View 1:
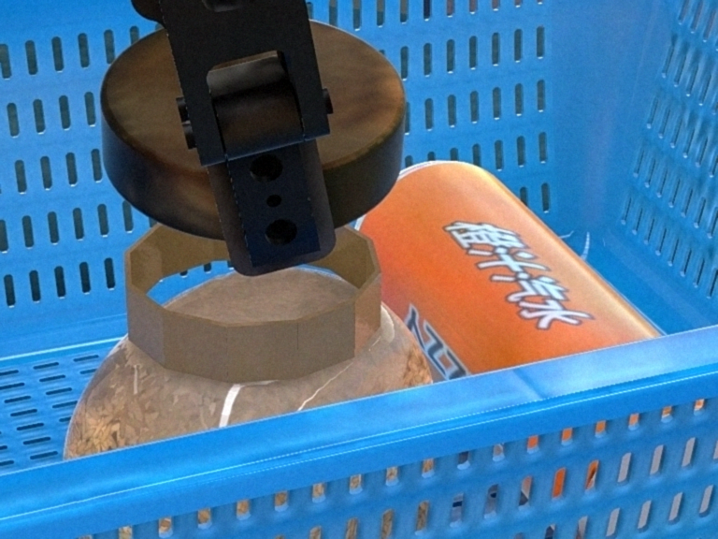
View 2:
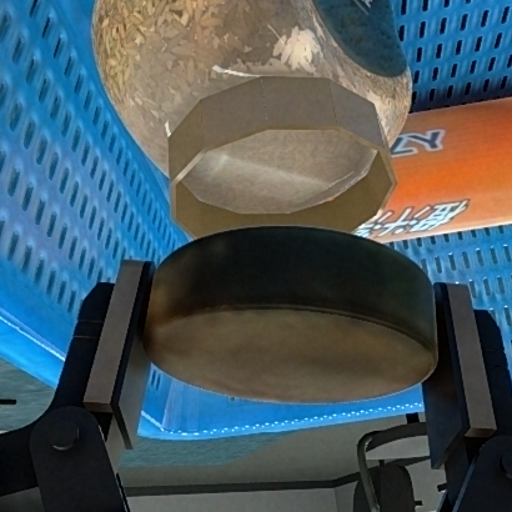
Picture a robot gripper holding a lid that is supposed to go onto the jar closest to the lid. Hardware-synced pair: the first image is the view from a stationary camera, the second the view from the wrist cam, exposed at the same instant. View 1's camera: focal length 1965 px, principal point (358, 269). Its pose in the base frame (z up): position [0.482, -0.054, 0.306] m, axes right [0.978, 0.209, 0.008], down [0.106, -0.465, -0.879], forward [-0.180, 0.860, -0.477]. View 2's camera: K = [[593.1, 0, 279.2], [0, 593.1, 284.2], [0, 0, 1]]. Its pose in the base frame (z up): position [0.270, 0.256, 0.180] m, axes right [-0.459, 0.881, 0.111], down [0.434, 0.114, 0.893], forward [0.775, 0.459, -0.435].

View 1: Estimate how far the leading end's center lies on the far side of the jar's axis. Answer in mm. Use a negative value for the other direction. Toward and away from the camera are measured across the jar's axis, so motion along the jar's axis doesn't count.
-1
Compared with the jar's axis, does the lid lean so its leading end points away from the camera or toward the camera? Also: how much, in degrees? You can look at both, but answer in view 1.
9° away
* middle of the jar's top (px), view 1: (251, 262)
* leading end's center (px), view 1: (252, 155)
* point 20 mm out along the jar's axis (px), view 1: (249, 182)
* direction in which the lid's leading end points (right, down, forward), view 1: [-0.04, 0.79, 0.61]
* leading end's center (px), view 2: (292, 296)
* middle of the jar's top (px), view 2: (282, 201)
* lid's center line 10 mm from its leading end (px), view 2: (290, 335)
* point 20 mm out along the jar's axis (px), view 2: (291, 269)
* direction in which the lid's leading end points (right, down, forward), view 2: [0.06, -0.89, 0.44]
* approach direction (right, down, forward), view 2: [-0.11, -0.89, 0.44]
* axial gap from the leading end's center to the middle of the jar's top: 27 mm
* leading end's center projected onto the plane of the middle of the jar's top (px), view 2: (280, 203)
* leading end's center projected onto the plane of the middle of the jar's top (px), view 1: (255, 263)
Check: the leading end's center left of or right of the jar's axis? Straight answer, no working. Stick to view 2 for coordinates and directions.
left
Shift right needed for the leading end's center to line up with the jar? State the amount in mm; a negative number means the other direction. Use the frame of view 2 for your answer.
+1
